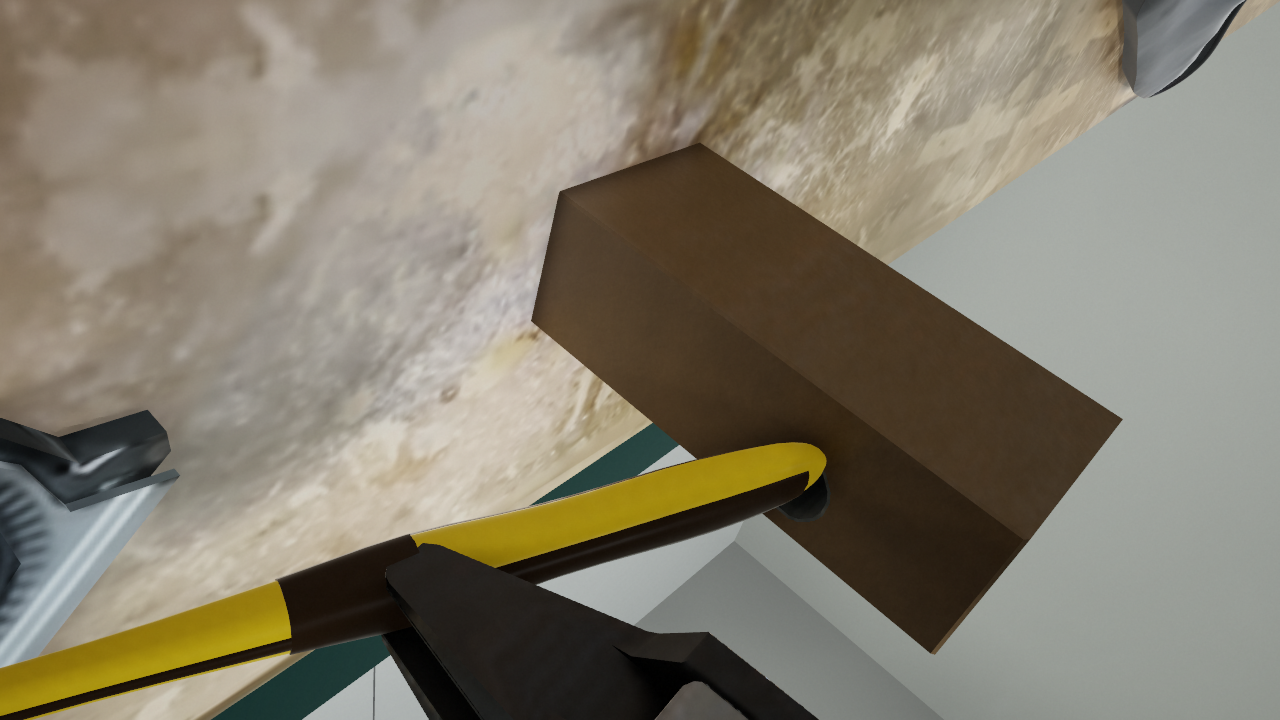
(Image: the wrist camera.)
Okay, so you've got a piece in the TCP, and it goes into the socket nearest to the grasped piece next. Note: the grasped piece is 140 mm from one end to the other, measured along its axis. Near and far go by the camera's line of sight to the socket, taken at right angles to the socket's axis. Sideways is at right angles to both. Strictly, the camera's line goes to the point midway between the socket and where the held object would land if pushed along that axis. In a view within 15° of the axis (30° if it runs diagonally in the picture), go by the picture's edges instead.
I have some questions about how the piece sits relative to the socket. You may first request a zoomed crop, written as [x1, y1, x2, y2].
[610, 350, 950, 690]
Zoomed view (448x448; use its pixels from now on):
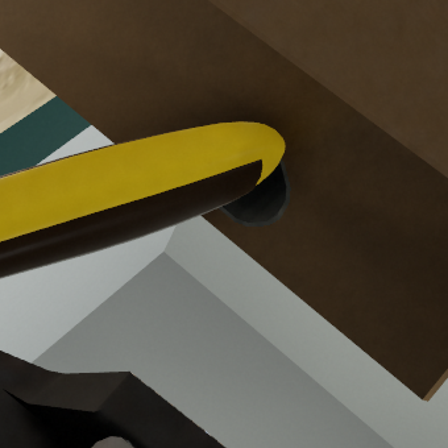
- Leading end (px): [276, 147]
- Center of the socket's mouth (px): [245, 179]
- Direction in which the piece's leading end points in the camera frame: [0.84, -0.16, 0.51]
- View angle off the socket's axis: 45 degrees
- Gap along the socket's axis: 2.1 mm
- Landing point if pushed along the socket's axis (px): [285, 139]
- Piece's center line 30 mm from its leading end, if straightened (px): [120, 277]

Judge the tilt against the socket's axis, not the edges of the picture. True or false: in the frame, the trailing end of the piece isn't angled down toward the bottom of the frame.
True

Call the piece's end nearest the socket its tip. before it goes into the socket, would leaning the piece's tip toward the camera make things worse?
yes

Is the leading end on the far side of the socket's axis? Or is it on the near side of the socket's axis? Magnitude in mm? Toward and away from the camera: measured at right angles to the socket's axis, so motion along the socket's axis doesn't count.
Near side, 9.4 mm

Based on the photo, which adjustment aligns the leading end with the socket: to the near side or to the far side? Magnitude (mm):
Far side, 9.4 mm

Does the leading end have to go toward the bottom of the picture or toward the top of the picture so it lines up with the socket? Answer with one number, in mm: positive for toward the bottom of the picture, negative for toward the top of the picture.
0.5
